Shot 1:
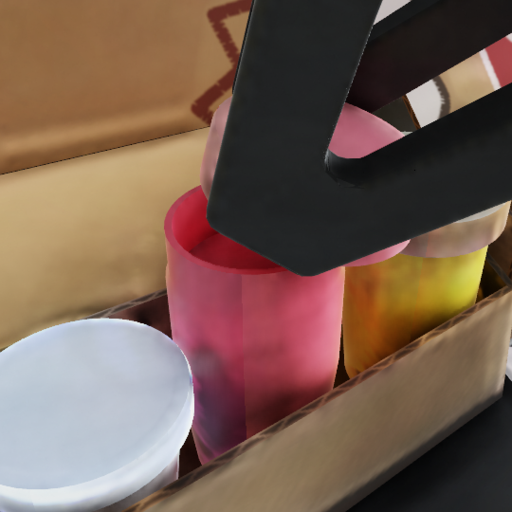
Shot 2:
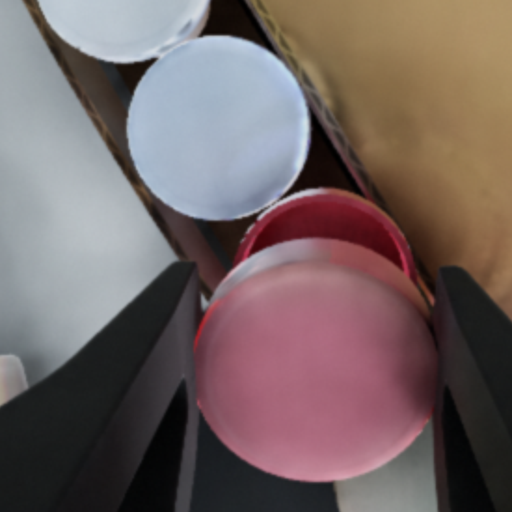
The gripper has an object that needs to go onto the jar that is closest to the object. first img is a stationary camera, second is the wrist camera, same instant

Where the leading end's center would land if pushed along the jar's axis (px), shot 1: (310, 222)
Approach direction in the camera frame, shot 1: [-0.11, 0.84, 0.53]
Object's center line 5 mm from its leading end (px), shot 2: (316, 365)
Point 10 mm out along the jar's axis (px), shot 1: (255, 157)
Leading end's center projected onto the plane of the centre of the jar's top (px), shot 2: (317, 342)

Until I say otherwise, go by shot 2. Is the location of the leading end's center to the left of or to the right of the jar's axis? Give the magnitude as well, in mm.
Left, 1 mm

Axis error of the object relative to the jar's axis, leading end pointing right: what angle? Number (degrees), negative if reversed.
0.8
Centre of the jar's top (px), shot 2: (323, 287)

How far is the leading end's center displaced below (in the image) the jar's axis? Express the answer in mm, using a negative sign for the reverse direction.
7

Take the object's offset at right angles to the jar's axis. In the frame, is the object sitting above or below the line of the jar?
Below
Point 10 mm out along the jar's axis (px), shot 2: (323, 297)
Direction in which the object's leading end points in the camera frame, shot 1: [-0.35, 0.80, 0.48]

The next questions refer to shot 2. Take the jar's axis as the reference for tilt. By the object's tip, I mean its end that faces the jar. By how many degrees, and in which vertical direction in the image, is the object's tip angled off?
14.3° up

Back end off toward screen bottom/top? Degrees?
Toward screen bottom, 14.3°
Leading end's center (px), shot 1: (310, 195)
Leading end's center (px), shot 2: (317, 348)
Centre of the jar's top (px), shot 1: (257, 218)

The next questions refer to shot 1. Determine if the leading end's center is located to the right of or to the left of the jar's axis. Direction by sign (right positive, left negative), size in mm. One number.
7

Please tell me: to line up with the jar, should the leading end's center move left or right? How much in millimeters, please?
Left, 7 mm
